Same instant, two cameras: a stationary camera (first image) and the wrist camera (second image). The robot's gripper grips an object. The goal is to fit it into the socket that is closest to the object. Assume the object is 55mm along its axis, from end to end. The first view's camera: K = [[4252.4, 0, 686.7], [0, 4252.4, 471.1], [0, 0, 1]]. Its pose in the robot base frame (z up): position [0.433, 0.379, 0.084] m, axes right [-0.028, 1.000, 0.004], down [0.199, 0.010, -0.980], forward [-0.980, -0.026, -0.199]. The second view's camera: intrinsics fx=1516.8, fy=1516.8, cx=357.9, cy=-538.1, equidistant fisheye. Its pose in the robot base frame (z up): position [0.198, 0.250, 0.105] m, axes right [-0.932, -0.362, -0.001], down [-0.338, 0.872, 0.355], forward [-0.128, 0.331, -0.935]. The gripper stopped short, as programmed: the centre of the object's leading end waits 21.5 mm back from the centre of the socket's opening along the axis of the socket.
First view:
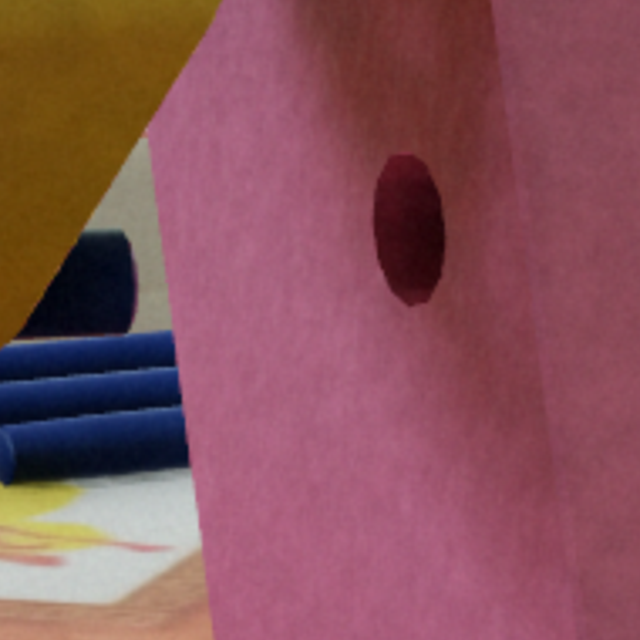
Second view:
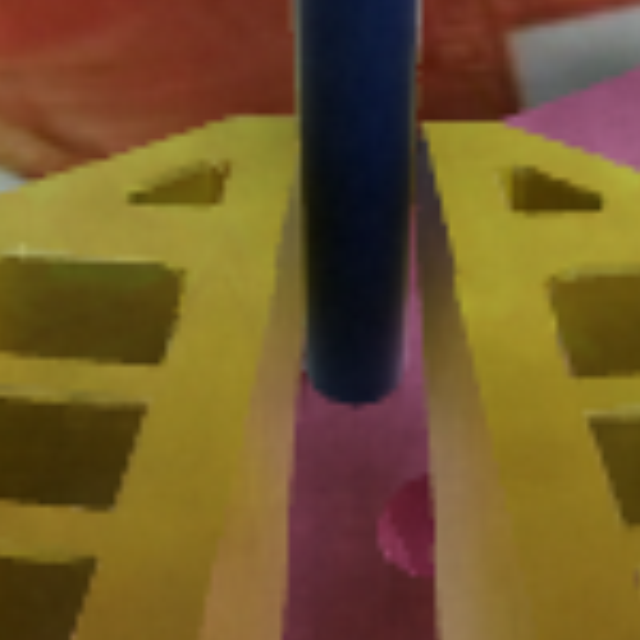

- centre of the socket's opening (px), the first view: [408, 228]
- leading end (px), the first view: [130, 281]
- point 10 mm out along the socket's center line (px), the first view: [273, 239]
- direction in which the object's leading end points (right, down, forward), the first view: [0.94, -0.06, 0.33]
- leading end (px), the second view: [355, 370]
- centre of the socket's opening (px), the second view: [444, 523]
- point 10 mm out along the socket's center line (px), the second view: [421, 463]
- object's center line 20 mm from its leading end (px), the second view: [355, 190]
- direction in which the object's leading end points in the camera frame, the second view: [0.00, 0.93, 0.36]
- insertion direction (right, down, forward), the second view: [0.20, 0.92, 0.35]
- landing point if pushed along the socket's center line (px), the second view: [411, 511]
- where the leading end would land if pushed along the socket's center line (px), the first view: [426, 256]

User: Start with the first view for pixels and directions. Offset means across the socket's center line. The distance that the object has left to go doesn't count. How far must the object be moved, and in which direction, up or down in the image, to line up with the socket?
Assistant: 2 mm up

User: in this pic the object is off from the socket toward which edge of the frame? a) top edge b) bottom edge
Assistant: b

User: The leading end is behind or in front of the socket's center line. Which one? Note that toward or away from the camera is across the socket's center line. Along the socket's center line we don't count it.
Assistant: in front

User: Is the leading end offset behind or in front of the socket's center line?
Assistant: in front

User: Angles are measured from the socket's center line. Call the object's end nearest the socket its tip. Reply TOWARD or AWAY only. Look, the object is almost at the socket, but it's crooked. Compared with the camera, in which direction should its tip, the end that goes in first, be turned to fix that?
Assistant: AWAY

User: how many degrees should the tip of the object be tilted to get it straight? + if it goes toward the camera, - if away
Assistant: -12°

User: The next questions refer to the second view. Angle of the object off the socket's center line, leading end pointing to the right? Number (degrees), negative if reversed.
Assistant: -11
